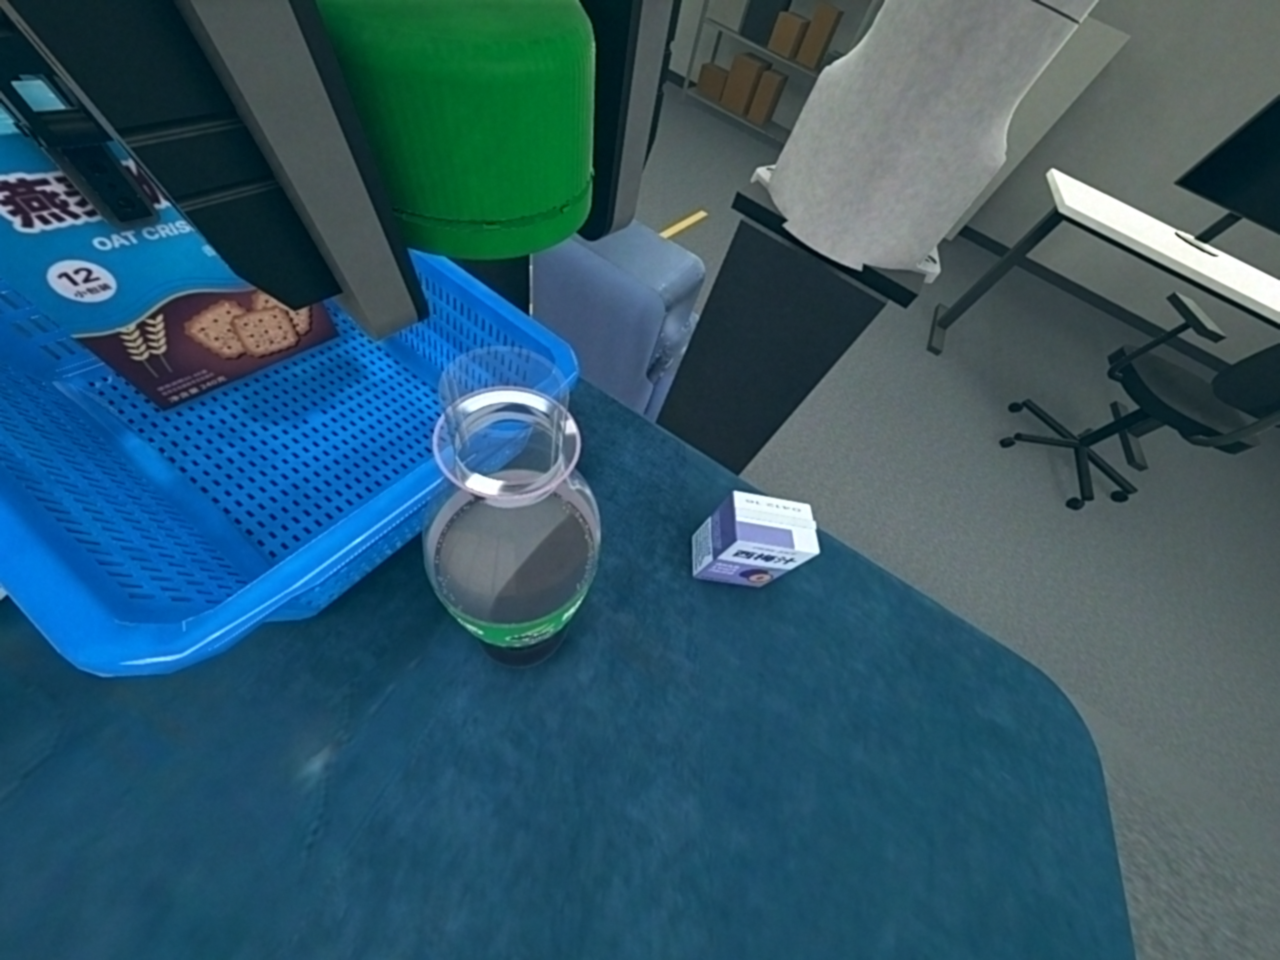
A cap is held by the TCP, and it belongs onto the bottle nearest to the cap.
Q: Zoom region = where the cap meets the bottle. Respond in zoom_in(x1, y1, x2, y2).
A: zoom_in(150, 0, 890, 740)
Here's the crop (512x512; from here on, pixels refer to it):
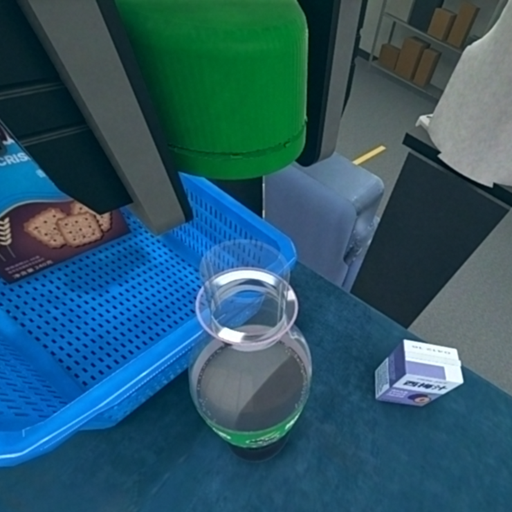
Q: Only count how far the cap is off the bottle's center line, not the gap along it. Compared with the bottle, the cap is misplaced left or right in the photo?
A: Left
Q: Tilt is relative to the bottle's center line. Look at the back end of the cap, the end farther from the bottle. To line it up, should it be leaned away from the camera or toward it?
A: Away
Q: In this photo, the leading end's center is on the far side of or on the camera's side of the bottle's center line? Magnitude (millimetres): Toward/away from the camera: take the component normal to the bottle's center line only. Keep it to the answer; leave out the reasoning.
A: far side, 3.4 mm
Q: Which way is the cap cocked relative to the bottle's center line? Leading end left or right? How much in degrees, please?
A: right, 4.9°
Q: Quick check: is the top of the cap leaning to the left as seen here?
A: Yes.
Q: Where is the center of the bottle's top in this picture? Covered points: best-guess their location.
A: (246, 268)
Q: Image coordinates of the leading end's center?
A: (223, 128)
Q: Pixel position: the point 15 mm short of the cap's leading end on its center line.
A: (199, 5)
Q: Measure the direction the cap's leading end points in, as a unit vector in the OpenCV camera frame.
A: [-0.17, 0.45, 0.88]
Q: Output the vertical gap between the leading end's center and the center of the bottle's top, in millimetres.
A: 33.9 mm
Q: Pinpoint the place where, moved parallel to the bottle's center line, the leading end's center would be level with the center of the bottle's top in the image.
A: (238, 260)
